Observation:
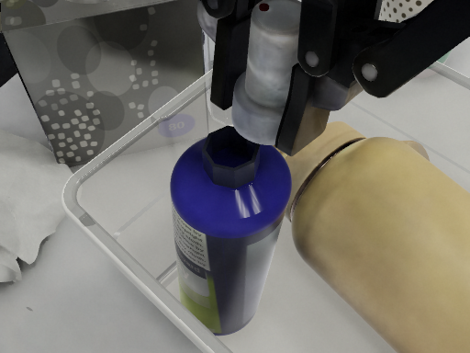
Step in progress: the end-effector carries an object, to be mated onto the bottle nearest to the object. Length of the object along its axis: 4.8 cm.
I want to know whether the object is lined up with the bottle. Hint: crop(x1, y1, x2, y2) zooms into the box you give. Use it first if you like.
crop(110, 0, 360, 250)
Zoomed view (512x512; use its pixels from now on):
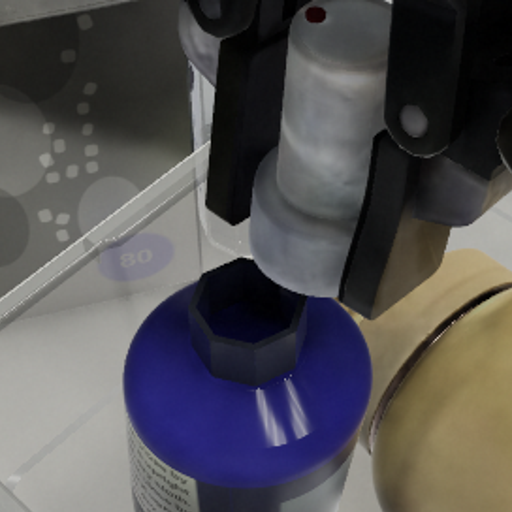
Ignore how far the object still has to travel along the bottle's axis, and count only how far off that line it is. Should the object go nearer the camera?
Yes
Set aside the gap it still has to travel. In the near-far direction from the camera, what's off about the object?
It's too far from the camera.
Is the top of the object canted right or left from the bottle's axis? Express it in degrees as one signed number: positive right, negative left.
+1
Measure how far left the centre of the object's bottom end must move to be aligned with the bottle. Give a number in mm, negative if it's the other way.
+14.1
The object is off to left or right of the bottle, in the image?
Right
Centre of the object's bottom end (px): x=324, y=240
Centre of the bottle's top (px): x=247, y=302
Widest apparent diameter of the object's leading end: 152 px
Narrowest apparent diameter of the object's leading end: 112 px
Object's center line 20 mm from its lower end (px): x=331, y=160
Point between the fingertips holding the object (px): x=320, y=243
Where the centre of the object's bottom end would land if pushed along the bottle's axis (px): x=322, y=281
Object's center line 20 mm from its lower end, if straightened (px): x=328, y=161
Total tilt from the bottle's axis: 2°
